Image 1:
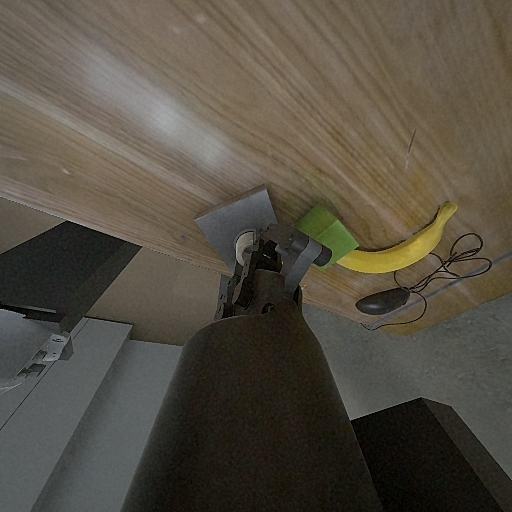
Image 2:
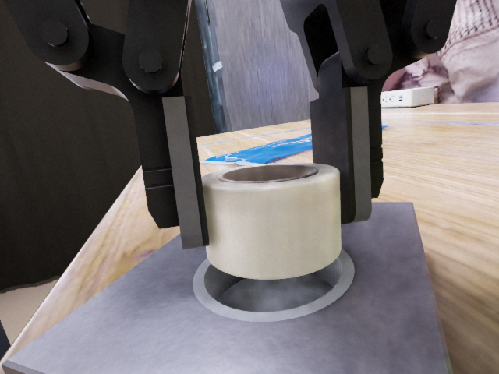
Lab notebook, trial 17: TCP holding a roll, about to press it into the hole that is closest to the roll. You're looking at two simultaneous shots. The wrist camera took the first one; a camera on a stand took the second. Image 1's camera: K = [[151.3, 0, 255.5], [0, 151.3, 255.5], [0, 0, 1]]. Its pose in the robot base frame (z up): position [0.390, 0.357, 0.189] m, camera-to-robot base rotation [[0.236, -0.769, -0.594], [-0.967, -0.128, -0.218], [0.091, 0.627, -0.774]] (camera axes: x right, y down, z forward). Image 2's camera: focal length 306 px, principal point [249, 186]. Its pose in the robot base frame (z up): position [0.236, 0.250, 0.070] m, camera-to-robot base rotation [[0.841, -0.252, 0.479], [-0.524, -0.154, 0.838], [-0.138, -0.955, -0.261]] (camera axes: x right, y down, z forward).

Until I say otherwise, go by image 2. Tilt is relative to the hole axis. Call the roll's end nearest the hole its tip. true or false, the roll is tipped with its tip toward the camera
true
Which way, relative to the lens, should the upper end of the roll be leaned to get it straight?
Toward the lens
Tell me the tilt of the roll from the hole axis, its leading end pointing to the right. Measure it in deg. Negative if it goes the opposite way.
-3
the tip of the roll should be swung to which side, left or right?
right
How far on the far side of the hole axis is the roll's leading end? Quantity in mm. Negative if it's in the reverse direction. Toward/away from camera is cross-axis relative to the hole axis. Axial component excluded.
1.5
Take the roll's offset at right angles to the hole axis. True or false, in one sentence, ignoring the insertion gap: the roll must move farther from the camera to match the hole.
False, it must not move farther from the camera.
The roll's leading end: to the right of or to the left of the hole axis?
Right
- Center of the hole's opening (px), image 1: [251, 244]
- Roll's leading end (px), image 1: [251, 245]
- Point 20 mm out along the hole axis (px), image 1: [252, 253]
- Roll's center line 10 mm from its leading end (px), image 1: [252, 249]
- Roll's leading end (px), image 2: [272, 247]
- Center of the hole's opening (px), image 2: [271, 266]
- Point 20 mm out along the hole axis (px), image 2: [263, 204]
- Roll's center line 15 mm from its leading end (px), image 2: [269, 199]
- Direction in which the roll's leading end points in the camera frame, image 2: [0.08, 0.98, 0.20]
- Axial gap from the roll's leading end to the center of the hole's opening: 5.6 mm
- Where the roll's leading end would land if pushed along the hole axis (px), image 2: [274, 263]
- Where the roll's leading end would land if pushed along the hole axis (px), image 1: [251, 243]
